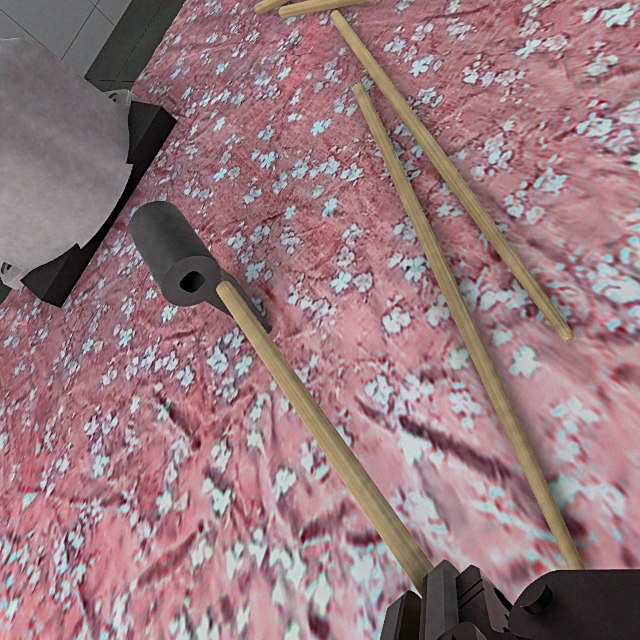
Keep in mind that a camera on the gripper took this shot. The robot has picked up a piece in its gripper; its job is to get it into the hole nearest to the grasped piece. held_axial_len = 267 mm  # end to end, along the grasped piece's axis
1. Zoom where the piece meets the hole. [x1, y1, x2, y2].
[150, 230, 270, 350]
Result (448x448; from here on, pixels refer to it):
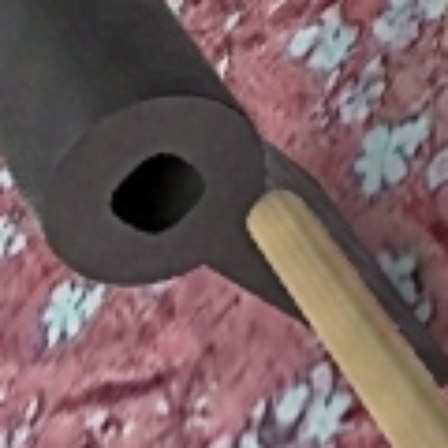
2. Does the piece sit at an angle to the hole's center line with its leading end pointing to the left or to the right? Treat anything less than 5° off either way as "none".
none
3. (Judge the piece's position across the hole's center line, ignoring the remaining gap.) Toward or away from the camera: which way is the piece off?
Away from the camera
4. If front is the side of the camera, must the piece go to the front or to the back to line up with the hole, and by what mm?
To the front, 3 mm.
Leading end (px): (271, 207)
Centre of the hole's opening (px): (158, 194)
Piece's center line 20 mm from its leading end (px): (344, 312)
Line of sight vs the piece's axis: 43.1°
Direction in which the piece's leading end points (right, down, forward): [-0.51, -0.61, 0.60]
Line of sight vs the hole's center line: 41.5°
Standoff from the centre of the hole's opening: 9 mm
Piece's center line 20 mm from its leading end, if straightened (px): (344, 313)
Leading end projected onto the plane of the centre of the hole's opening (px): (242, 165)
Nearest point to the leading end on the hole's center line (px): (186, 237)
